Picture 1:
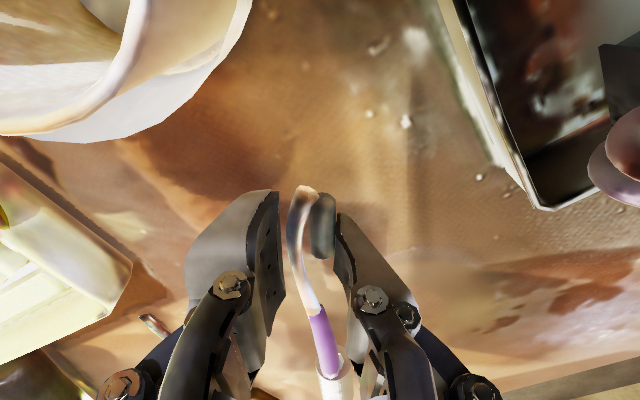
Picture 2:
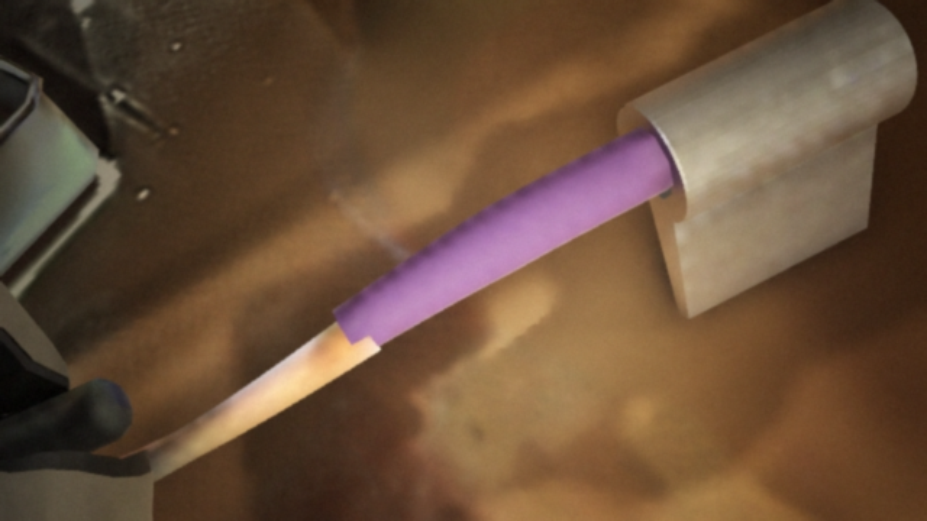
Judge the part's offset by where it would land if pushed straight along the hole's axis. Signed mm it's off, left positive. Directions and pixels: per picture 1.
3 mm
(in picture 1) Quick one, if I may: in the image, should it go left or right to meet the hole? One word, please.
right
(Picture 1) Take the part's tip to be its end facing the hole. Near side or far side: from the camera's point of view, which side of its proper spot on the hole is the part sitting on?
Near side
